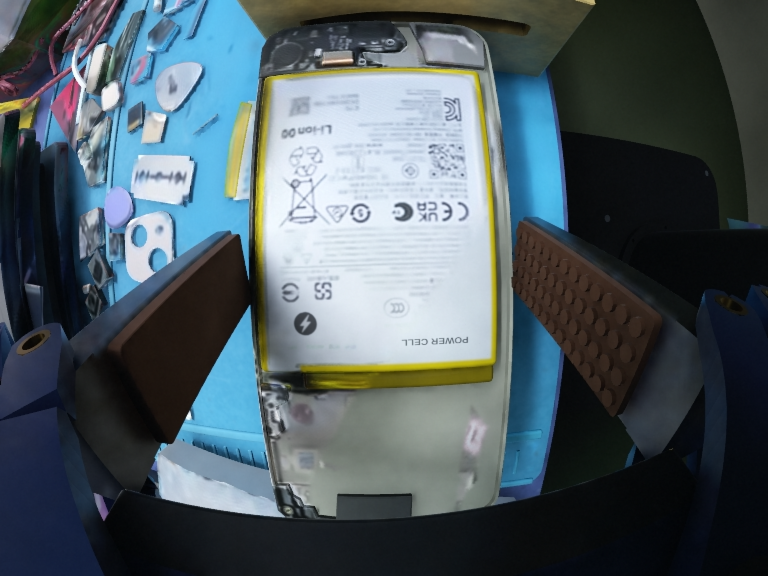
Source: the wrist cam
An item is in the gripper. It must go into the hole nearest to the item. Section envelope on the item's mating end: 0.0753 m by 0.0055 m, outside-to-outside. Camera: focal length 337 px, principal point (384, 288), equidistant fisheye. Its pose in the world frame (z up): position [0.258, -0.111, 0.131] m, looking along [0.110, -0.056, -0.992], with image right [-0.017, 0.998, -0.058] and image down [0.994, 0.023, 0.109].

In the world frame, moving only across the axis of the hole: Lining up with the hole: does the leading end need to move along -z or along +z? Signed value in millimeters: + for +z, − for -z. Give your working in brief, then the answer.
Move right ≈ 13.7 mm, along [0.00, 1.00, -0.03]
Move to the far side ≈ -1.5 mm, along [0.00, -0.03, -1.00]
z: 13.7 × -0.03 + -1.5 × -1.0 = 1.1 mm
So: 1.1
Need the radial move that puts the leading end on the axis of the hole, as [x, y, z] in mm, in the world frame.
[0.0, 13.7, 1.1]
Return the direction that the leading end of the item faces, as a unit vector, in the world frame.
[-1.00, -0.04, -0.07]
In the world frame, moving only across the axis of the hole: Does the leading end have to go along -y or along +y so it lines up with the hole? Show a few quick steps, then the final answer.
Move right ≈ 13.7 mm, along [0.00, 1.00, -0.03]
Move to the far side ≈ -1.5 mm, along [0.00, -0.03, -1.00]
y: 13.7 × 1.0 + -1.5 × -0.03 = 13.7 mm
So: +y
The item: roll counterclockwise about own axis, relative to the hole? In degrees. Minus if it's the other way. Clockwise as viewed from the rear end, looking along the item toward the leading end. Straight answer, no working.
-5
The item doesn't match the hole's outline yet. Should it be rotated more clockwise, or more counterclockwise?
It should be rotated more counterclockwise.
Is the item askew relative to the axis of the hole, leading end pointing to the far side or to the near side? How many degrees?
4 degrees to the far side
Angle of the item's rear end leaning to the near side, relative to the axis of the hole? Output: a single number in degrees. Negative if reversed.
4
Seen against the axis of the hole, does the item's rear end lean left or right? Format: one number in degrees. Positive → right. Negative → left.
2
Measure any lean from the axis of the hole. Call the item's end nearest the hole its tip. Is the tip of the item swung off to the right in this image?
No.
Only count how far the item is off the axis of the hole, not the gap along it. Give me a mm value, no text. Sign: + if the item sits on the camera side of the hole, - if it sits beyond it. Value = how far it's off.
-1.5
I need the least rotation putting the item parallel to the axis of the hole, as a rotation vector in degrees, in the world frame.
[0, 4, -2]
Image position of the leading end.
(375, 23)
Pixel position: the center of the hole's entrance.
(416, 19)
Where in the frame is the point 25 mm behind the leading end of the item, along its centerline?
(375, 80)
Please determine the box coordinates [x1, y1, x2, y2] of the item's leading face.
[279, 19, 469, 33]
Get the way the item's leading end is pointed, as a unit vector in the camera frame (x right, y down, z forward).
[-0.02, -1.00, -0.04]
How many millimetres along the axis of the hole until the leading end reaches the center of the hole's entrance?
1.3 mm
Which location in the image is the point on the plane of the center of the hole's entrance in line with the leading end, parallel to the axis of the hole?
(375, 21)
